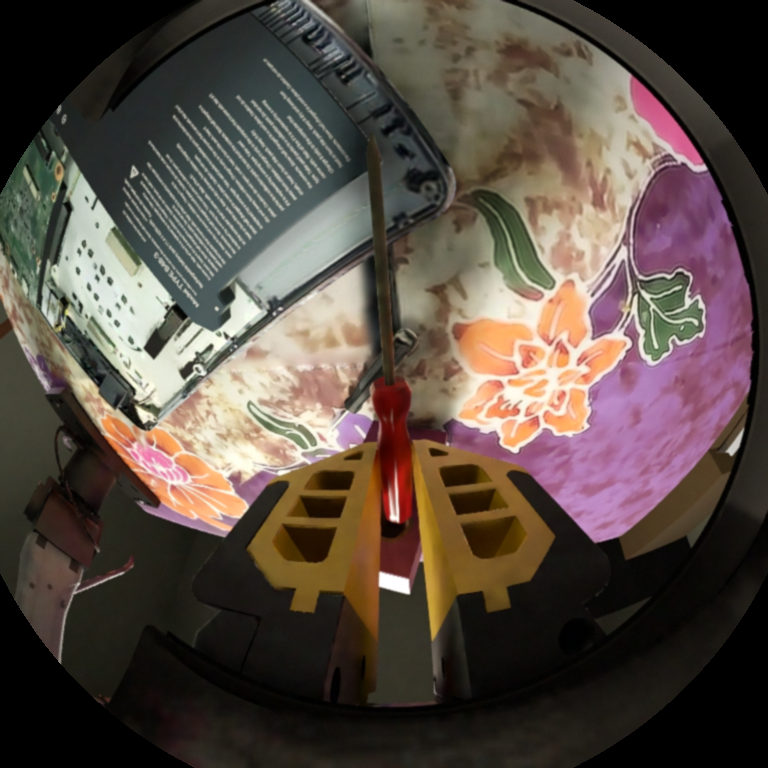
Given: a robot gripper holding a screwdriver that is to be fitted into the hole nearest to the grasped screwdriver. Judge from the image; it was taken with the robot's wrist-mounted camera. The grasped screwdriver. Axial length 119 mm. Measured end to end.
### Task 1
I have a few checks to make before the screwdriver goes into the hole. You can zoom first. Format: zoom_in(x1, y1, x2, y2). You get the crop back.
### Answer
zoom_in(310, 420, 450, 560)
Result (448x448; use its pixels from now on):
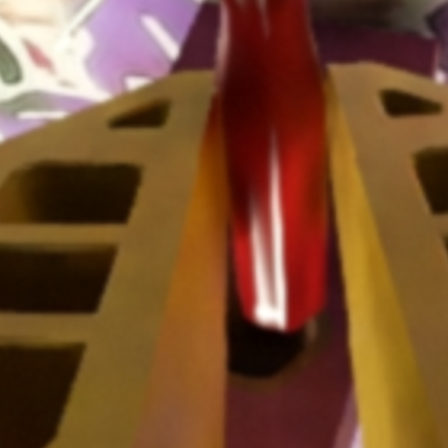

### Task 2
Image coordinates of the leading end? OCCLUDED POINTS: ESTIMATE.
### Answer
[283, 307]

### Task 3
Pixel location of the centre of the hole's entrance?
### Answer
[253, 320]

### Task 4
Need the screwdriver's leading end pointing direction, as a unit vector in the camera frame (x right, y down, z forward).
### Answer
[0.07, 0.87, 0.49]

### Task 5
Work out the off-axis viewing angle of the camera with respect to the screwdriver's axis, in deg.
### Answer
35 deg

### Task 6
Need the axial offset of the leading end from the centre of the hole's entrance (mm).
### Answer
8.3 mm

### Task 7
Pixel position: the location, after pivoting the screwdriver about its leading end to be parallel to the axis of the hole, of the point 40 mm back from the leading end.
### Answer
[260, 106]

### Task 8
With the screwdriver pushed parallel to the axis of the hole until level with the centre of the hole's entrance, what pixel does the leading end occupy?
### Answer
[286, 335]

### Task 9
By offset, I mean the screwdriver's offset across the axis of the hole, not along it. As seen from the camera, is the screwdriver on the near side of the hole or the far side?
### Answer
near

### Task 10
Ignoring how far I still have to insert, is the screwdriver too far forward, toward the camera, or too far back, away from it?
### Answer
It's too far forward.

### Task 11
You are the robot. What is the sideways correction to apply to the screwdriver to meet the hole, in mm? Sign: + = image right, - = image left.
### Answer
-3.9 mm

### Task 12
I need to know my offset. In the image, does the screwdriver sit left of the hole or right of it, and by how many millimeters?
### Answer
Right of it, 3.9 mm

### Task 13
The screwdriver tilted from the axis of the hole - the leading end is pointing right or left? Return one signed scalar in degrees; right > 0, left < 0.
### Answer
-2

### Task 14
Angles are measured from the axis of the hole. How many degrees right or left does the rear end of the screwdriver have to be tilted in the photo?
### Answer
2° left.

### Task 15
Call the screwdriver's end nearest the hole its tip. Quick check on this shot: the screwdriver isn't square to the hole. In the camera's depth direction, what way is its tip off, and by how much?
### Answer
Toward the camera, 9°

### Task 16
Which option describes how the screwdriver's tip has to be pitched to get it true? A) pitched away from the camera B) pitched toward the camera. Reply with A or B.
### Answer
A
